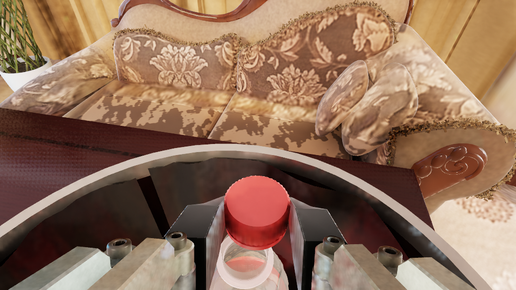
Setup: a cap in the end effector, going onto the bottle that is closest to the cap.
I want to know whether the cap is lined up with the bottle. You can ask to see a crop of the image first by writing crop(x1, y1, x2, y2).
crop(170, 130, 330, 290)
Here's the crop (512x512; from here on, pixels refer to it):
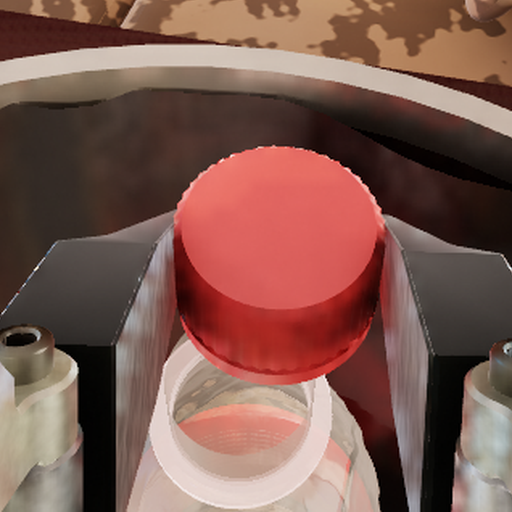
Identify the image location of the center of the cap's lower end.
(276, 289)
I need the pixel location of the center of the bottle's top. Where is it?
(240, 406)
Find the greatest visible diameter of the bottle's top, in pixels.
187
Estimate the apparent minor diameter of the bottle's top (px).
181
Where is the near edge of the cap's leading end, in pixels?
(277, 386)
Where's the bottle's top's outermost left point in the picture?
(147, 406)
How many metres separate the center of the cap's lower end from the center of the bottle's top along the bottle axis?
0.0318 m
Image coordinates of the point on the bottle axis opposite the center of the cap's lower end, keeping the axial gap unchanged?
(238, 310)
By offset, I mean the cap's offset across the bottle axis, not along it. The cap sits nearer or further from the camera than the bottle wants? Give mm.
Further, 3.7 mm.
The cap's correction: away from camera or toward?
Toward the camera.
